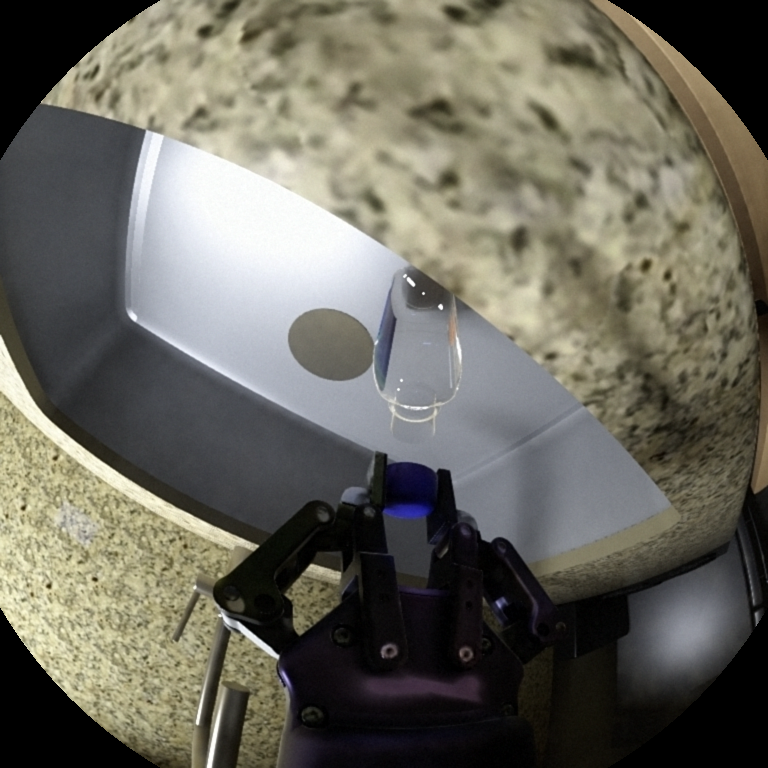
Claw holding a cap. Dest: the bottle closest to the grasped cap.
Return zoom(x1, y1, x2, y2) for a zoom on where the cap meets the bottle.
zoom(300, 350, 480, 530)
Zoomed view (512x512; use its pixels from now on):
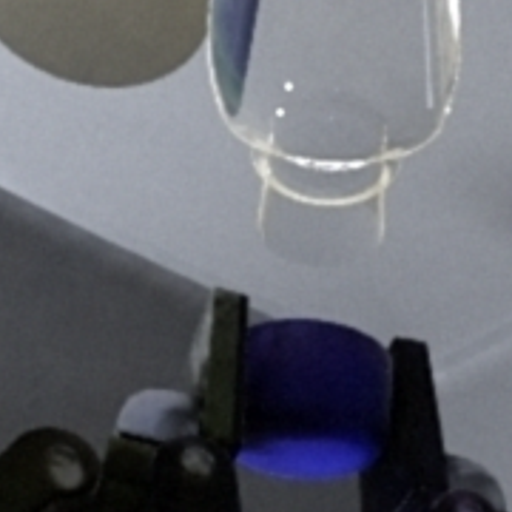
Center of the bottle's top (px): [325, 163]
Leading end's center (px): [308, 359]
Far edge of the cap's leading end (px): [305, 395]
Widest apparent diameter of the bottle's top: 138 px
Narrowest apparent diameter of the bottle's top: 91 px
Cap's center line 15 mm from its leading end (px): [300, 432]
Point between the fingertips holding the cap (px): [301, 348]
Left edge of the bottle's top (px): [256, 157]
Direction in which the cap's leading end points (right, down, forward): [0.13, -0.69, 0.71]
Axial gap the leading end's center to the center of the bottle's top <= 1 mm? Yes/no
No
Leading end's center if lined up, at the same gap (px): [309, 353]
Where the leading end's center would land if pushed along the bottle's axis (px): [325, 170]
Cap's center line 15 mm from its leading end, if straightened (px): [301, 432]
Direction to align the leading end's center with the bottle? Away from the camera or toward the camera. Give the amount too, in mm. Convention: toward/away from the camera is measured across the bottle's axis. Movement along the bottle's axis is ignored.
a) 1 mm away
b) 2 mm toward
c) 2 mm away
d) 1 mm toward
b
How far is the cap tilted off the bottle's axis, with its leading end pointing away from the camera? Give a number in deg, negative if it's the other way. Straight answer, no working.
0
